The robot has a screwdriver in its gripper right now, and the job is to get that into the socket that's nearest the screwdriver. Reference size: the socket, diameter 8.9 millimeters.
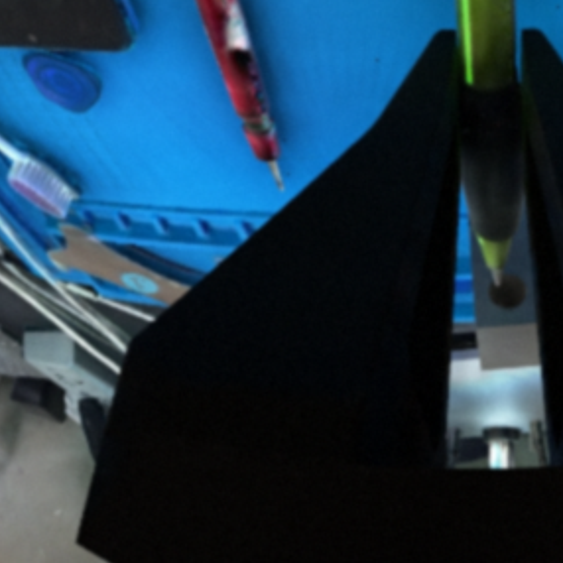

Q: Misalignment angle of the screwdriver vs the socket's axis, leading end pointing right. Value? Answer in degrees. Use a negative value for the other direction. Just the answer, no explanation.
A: 0

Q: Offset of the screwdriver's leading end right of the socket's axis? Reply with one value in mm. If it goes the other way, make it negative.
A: -2
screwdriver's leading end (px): (498, 283)
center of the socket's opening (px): (507, 291)
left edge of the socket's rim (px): (487, 292)
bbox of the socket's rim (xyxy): [488, 274, 526, 308]
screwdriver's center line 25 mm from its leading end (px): (495, 228)
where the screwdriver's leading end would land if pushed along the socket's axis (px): (498, 289)
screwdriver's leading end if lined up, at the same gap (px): (507, 285)
